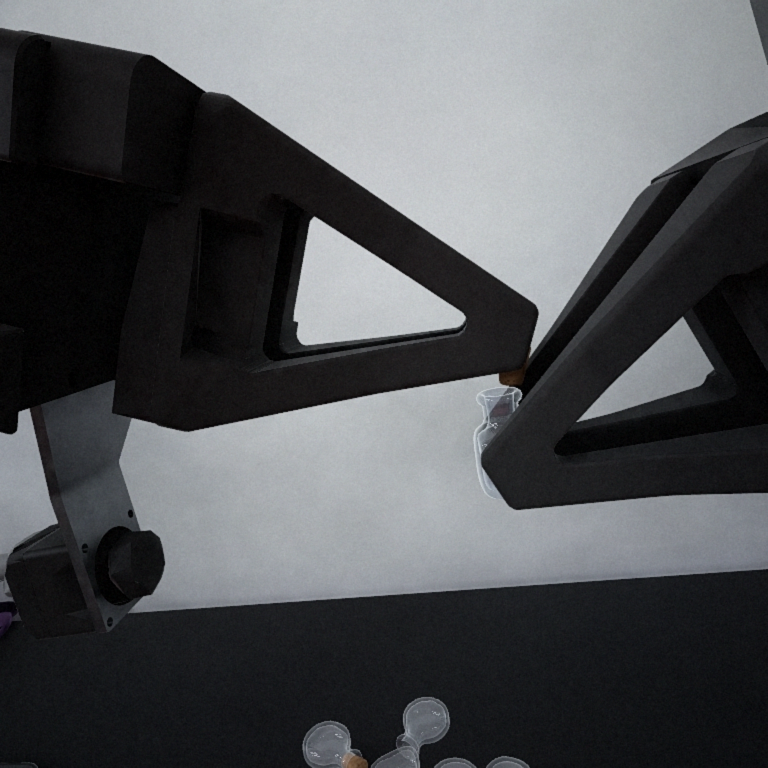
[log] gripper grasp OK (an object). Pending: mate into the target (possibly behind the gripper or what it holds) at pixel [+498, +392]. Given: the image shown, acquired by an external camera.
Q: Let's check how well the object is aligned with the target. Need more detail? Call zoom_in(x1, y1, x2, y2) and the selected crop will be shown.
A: zoom_in(450, 330, 560, 440)
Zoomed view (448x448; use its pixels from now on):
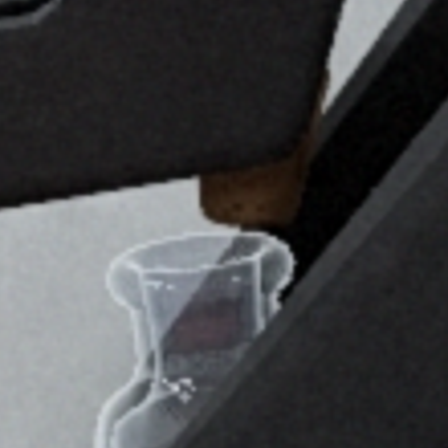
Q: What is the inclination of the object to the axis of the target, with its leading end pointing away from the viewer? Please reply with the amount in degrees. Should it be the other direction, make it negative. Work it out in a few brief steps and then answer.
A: If it were straight, the object would be seen about 77° from end-on
It's seen about 89° from end-on
Its upper end leans 89 - 77 = 12° away from the viewer, so its leading end points toward the viewer
So: -12
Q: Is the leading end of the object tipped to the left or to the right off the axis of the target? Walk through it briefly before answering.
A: Leading end at (247, 226)
10 mm back along its center line: (256, 50)
If it were straight, that would be at (229, 53)
The difference has a component of 27.8 px to the right
At about 18.18 px/mm, that's 27.8 / 18.18 = 1.5 mm
Its upper end leans asin(1.5 / 10) = 9° that way, so its leading end points to the left
So: Left
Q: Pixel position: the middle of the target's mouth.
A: (196, 253)
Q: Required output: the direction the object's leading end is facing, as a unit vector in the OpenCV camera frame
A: [-0.05, 1.00, 0.03]
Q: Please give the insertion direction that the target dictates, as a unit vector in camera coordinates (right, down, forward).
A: [0.14, 0.97, 0.19]
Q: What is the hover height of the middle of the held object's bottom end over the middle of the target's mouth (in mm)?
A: 1.1 mm
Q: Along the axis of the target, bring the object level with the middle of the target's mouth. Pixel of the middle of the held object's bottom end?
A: (249, 245)
